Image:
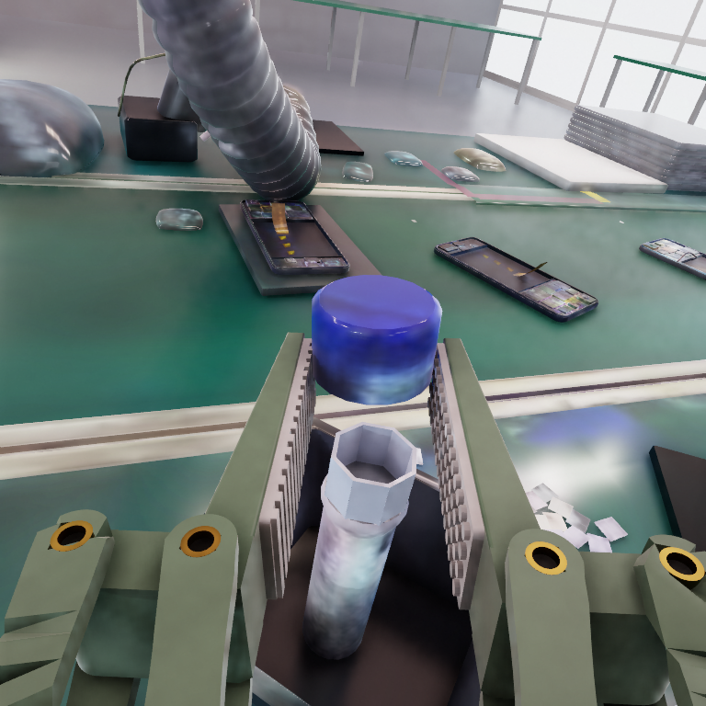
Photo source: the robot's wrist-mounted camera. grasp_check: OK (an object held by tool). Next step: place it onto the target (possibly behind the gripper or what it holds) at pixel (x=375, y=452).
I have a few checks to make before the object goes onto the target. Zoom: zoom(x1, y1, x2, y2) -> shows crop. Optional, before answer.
zoom(190, 230, 530, 570)
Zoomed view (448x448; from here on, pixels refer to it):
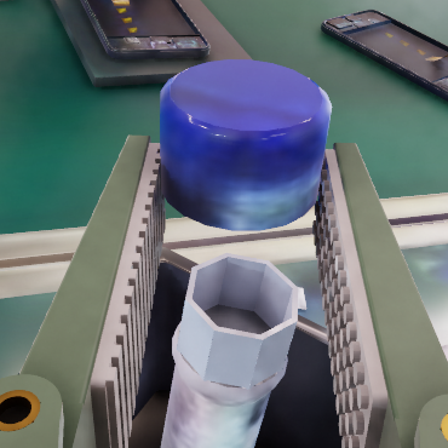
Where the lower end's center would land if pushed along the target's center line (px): (216, 290)
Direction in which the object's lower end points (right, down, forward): [-0.05, 0.84, 0.55]
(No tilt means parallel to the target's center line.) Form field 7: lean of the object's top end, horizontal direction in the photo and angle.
Left, 6.0°
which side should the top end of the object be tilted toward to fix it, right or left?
right
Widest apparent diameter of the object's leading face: 159 px
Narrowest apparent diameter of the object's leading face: 91 px
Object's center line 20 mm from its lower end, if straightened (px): (255, 101)
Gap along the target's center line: 33.0 mm
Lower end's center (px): (239, 181)
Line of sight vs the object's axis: 55.5°
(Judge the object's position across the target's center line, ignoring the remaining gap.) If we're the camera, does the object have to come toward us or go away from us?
away from us
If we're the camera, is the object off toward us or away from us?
toward us
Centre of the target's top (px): (243, 293)
